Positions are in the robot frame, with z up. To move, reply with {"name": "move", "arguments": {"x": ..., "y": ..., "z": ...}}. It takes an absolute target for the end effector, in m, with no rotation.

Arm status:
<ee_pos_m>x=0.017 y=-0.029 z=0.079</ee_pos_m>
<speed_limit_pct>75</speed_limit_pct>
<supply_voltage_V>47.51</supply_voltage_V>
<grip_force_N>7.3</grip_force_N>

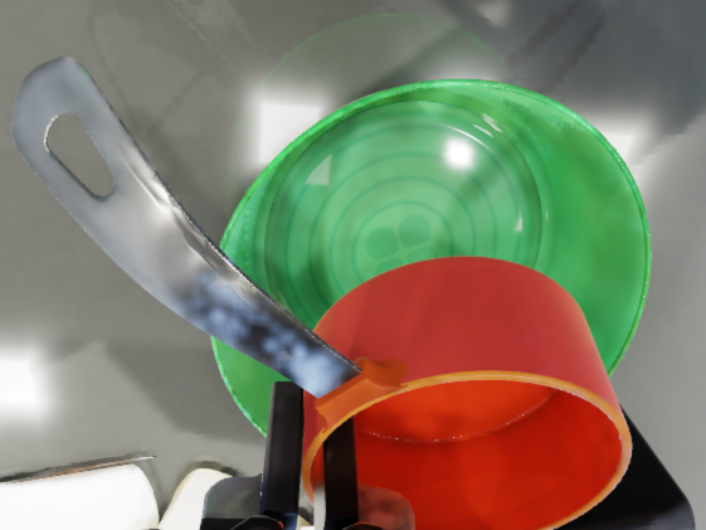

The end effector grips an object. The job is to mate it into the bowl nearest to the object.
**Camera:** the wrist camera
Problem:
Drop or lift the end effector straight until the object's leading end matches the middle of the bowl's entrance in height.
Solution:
{"name": "move", "arguments": {"x": 0.017, "y": -0.029, "z": 0.064}}
